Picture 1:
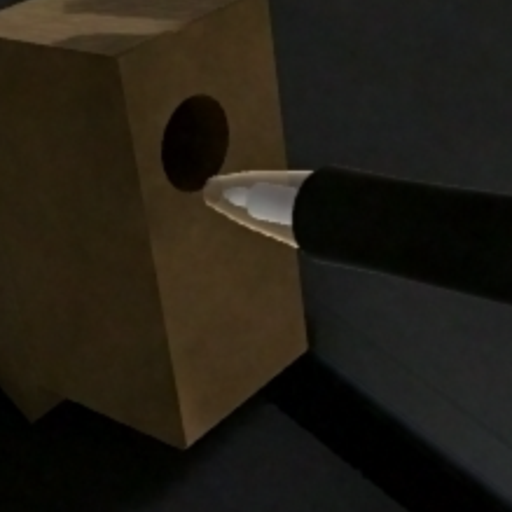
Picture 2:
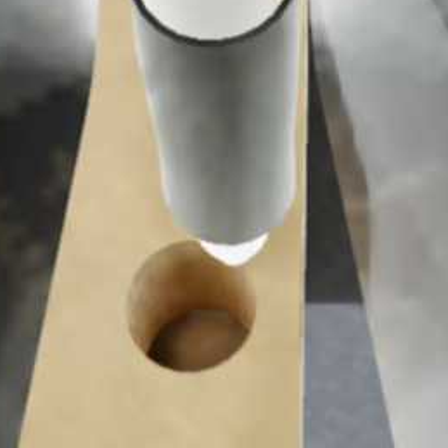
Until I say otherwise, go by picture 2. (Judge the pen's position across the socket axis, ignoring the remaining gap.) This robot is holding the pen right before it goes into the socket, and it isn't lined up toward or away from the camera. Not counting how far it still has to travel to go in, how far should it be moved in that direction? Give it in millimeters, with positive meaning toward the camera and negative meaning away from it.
+3 mm
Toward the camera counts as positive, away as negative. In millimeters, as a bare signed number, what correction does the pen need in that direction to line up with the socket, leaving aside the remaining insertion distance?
3
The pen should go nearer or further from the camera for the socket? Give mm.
Nearer, 3 mm.
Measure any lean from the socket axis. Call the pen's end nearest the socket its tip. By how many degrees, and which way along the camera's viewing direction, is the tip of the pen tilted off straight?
3.5° away from the camera
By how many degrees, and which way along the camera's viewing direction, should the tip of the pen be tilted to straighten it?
3.5° toward the camera
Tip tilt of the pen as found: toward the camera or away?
As found, the tip is tilted 3.5° away from the camera.
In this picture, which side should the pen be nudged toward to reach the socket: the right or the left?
It should be nudged toward the left.
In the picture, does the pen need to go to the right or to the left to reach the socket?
It needs to go to the left.
